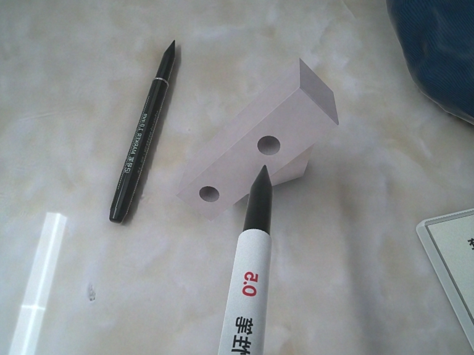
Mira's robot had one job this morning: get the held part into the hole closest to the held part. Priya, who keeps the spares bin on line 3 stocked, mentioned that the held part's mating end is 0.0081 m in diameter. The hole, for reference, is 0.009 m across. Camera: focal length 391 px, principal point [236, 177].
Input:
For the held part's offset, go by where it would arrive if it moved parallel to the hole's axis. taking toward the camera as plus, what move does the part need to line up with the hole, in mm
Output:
+2.9 mm
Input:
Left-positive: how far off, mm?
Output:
0.7 mm
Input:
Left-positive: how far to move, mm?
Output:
-0.7 mm
